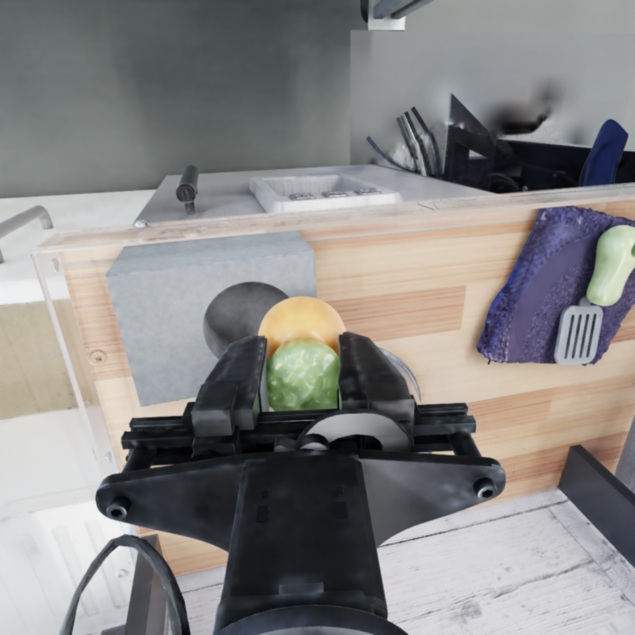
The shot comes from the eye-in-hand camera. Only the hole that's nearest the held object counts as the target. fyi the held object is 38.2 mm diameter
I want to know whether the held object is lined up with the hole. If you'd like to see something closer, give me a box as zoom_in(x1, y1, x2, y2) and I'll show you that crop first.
zoom_in(150, 210, 420, 480)
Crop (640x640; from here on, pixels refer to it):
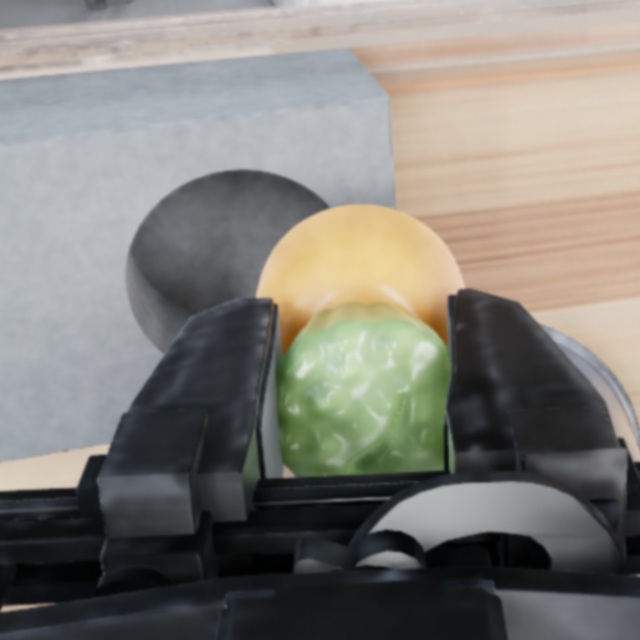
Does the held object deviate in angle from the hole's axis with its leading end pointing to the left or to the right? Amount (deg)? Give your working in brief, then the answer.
Leading end at (361, 297)
30 mm back along its center line: (362, 380)
If it were straight, that would be at (398, 379)
The difference has a component of 34.6 px to the left
At about 6.34 px/mm, that's 34.6 / 6.34 = 5.5 mm
Its back end leans asin(5.5 / 30) = 11° that way, so its leading end points to the right
Final answer: right, 11°
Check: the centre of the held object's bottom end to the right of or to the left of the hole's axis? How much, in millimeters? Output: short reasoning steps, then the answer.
Leading end at (361, 297), hole at (241, 278)
Gap along the axis ≈ 13.5 mm
Pushed straight in, it lands at (347, 267)
Its miss has a component of 104.0 px to the right
Scale that way ≈ 5.19 px/mm
Offset = 104.0 / 5.19 = 20.0 mm
Final answer: right, 20.0 mm
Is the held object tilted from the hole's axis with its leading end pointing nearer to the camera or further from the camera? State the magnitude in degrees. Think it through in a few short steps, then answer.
Leading end at (361, 297)
30 mm back along its center line: (362, 380)
If it were straight, that would be at (398, 379)
The difference has a component of 9.5 px nearer to the camera
At about 5.35 px/mm, that's 9.5 / 5.35 = 1.8 mm
Its back end leans asin(1.8 / 30) = 3° that way, so its leading end points further from the camera
Final answer: further, 3°
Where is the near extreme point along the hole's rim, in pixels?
(203, 175)
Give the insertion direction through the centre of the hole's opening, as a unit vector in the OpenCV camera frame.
[-0.23, -0.40, 0.89]
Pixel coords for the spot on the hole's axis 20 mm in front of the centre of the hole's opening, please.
(252, 325)
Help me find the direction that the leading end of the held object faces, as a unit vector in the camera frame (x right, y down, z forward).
[-0.04, -0.40, 0.92]
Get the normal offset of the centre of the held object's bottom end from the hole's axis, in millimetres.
20.7 mm
